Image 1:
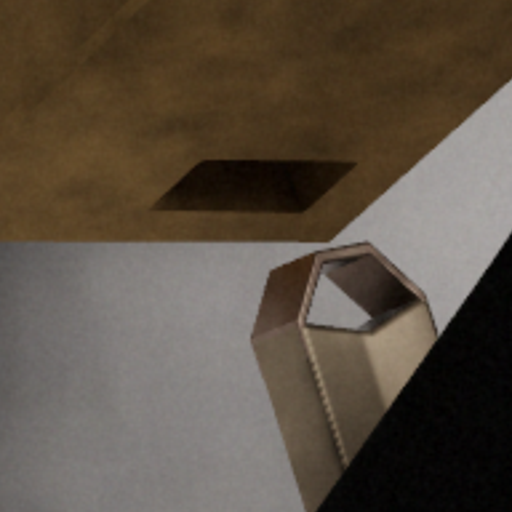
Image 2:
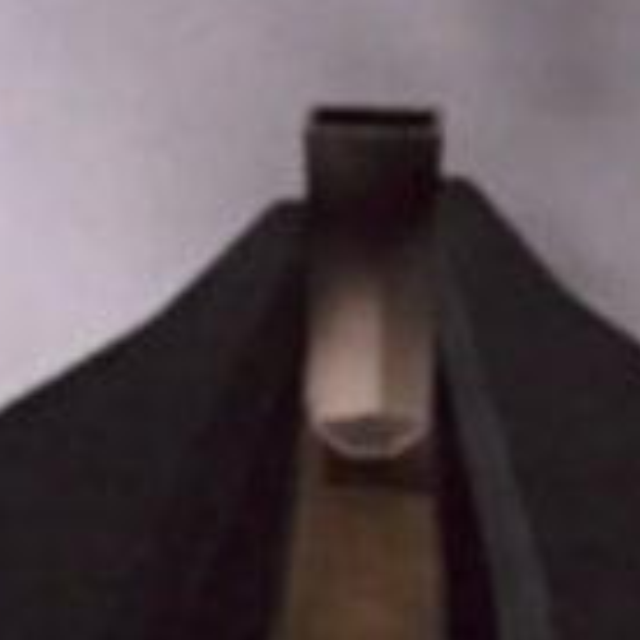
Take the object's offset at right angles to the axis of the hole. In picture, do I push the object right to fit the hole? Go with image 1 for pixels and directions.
No
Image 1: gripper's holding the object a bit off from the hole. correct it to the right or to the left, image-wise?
to the left
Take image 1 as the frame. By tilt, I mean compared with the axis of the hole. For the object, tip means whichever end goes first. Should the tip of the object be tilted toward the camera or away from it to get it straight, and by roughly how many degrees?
Away from the camera, 16°
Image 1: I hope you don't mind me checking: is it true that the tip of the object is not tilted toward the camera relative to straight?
No
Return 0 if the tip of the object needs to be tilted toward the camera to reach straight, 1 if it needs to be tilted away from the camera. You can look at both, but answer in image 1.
1
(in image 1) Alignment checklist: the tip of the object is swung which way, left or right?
right
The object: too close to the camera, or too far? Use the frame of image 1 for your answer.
Too far
